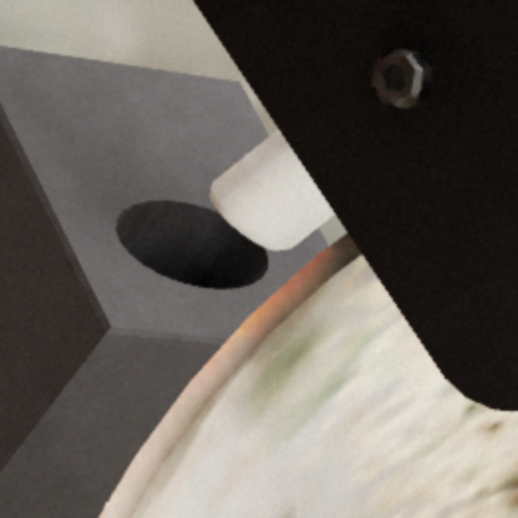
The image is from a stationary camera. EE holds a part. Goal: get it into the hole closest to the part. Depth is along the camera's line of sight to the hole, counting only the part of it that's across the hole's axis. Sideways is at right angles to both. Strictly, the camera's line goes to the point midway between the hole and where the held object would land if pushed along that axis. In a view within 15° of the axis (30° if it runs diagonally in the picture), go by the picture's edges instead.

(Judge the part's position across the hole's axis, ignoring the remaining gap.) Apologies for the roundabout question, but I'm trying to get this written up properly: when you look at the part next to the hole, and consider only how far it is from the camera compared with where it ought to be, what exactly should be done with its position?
Move it farther from the camera
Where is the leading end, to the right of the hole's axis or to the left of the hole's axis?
Right
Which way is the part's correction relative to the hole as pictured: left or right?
Left
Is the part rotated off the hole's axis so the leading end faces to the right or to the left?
Left
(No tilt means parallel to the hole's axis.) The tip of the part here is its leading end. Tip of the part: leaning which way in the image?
Left
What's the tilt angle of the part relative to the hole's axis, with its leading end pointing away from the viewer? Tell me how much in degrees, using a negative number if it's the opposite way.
-15
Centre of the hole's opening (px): (193, 244)
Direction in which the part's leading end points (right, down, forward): [-0.75, 0.58, 0.33]
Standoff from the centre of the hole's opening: 6.6 mm
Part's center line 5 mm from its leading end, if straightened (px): (276, 181)
